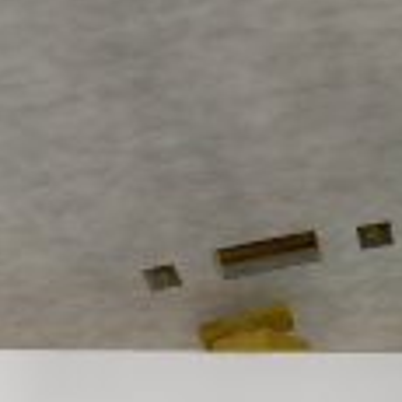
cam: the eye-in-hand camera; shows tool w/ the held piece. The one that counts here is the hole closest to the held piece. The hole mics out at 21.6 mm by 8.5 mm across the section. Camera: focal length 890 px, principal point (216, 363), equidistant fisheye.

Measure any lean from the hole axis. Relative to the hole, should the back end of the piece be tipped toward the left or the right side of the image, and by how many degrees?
Toward the left side, 6 degrees
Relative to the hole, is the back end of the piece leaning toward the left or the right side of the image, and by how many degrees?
Toward the right side, 6 degrees
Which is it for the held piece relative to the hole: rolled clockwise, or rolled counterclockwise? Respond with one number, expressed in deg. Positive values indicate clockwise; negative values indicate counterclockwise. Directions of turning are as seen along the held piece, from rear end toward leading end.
-1
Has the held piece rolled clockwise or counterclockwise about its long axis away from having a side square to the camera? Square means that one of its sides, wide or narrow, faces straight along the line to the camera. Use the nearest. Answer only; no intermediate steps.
counterclockwise
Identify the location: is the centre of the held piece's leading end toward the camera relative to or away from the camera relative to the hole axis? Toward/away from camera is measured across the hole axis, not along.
away
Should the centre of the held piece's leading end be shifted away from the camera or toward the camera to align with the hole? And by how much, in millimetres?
toward, 10.9 mm
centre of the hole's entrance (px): (267, 256)
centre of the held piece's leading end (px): (244, 319)
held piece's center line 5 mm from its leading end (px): (247, 337)
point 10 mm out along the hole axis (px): (270, 292)
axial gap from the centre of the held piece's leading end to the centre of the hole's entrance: 7.6 mm
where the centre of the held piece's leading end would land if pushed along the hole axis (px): (243, 292)
